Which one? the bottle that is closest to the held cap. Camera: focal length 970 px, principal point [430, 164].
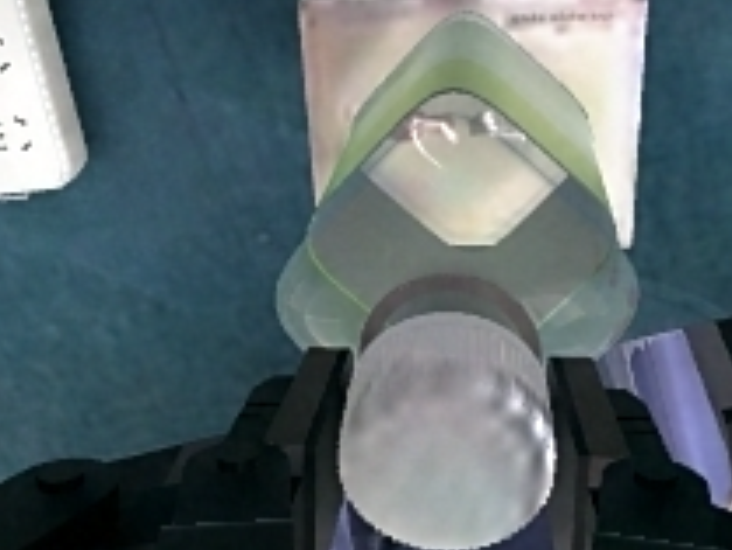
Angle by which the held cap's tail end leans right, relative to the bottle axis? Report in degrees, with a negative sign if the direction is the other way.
1
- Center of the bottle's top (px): [449, 359]
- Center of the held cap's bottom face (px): [448, 398]
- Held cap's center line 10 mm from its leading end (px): [447, 437]
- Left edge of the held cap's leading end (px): [350, 390]
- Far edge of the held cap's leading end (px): [441, 478]
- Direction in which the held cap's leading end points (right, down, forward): [0.04, -0.36, 0.93]
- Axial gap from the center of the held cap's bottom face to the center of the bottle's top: 13 mm
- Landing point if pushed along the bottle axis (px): [452, 357]
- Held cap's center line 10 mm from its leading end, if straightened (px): [445, 435]
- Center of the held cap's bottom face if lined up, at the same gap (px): [446, 400]
